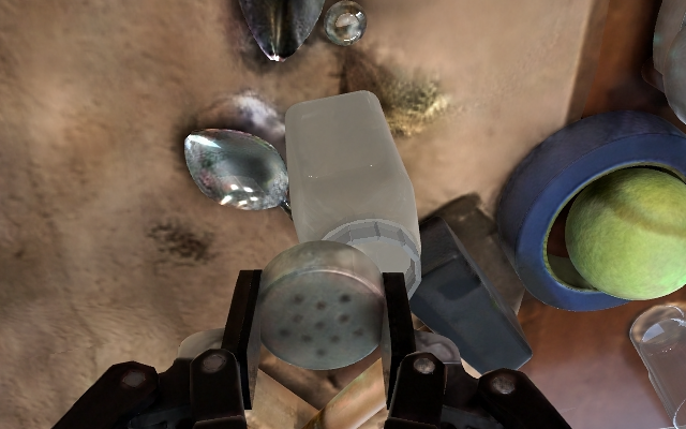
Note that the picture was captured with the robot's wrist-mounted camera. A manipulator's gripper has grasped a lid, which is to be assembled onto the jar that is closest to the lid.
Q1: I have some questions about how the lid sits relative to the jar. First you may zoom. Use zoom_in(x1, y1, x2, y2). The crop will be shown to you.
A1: zoom_in(140, 119, 450, 429)
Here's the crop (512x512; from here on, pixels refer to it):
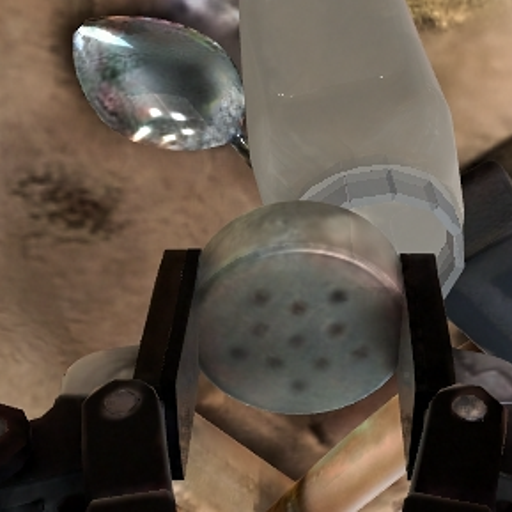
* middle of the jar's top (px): (379, 264)
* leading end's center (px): (298, 284)
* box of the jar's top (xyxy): [293, 194, 465, 327]
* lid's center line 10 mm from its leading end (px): (298, 316)
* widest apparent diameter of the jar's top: 174 px
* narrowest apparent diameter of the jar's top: 131 px
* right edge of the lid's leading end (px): (403, 269)
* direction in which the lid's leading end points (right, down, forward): [-0.02, -0.50, 0.87]
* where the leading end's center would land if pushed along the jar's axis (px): (296, 267)
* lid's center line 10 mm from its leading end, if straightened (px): (303, 320)

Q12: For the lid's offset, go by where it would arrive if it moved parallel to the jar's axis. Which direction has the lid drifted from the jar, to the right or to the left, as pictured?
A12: It has drifted to the left.

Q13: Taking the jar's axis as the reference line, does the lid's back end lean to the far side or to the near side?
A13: near side

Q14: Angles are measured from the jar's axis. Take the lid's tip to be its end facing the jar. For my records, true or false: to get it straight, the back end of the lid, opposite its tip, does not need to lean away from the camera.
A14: False

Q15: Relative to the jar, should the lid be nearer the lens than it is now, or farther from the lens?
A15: Farther

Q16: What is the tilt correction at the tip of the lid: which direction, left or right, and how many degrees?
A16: Left, 5°

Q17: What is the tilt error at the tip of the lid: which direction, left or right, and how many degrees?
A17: Right, 5°
